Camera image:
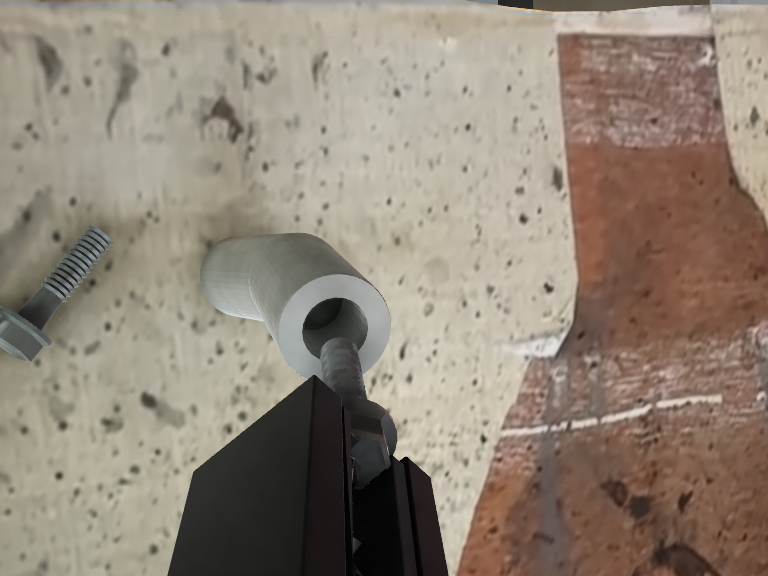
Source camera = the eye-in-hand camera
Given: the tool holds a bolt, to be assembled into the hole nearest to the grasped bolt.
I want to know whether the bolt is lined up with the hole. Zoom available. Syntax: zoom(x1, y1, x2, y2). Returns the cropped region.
zoom(200, 240, 400, 440)
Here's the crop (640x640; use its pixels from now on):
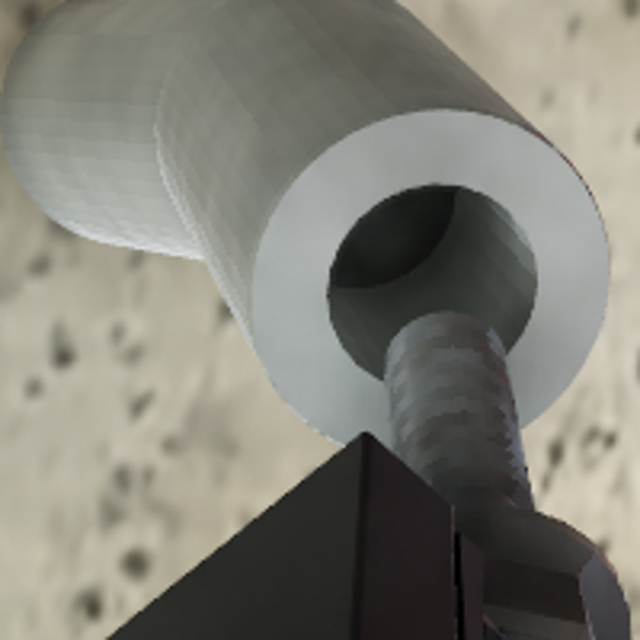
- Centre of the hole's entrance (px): x=433, y=288
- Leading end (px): x=445, y=366
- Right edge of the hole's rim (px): x=538, y=279
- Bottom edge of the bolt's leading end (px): x=445, y=421
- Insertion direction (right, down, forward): [-0.28, -0.25, 0.93]
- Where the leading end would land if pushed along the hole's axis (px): x=438, y=357
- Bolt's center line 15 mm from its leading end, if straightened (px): x=504, y=448
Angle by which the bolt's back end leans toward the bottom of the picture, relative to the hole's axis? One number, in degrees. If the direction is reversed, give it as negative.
9
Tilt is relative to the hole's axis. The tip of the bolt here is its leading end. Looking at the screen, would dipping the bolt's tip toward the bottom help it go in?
Yes
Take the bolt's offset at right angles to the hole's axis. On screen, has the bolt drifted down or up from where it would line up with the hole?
Down
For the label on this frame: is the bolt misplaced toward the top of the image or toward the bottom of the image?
Bottom
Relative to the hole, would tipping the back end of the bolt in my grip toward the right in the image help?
Yes
